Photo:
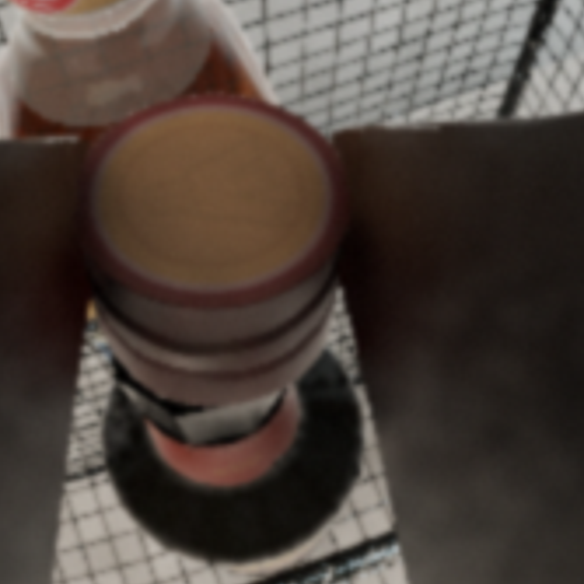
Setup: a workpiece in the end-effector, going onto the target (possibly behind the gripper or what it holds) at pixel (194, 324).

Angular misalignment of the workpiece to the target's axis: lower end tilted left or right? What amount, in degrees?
6° left

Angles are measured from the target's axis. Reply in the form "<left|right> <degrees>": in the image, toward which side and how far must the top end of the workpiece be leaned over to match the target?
left 6

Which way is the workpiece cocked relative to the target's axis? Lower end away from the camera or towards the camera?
Towards

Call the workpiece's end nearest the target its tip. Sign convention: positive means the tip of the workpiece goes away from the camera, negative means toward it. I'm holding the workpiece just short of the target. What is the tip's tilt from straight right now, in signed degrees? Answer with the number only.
-11
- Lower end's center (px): (216, 305)
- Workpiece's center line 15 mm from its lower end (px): (212, 239)
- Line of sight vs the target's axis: 20°
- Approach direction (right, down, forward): [0.08, 0.44, 0.89]
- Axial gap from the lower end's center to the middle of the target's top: 5.3 mm
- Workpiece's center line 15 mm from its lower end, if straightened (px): (205, 262)
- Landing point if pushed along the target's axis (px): (219, 318)
